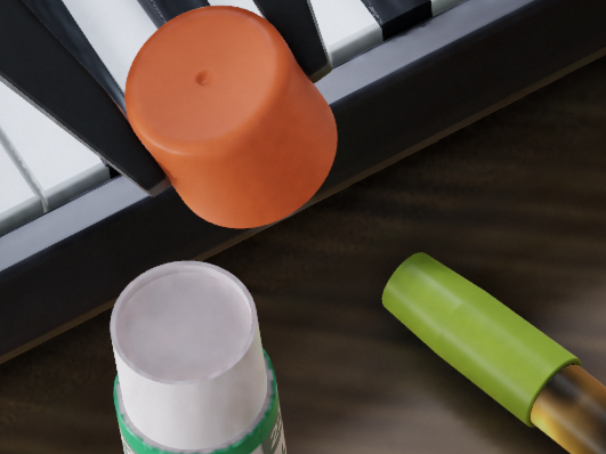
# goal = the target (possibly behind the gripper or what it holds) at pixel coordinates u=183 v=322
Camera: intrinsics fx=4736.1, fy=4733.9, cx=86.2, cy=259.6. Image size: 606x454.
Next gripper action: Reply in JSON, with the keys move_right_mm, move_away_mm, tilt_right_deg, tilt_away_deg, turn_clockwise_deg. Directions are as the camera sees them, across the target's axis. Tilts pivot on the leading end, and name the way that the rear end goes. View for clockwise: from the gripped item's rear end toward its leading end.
{"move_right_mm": -14.8, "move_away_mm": -3.8, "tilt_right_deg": 15, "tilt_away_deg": 4, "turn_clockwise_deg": 0}

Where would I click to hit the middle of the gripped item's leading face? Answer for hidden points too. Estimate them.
(255, 151)

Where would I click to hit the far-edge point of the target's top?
(174, 261)

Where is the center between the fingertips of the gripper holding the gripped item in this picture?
(242, 130)

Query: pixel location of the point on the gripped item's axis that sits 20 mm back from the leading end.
(211, 88)

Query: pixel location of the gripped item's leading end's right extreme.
(337, 127)

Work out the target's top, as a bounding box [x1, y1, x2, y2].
[109, 260, 257, 385]

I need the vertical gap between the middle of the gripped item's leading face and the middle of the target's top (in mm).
37.1 mm

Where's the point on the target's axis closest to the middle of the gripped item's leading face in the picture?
(160, 187)

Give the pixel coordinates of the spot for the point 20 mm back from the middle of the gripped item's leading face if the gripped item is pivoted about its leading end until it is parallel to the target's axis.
(244, 73)

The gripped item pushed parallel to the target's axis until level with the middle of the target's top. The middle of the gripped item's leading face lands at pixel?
(274, 287)
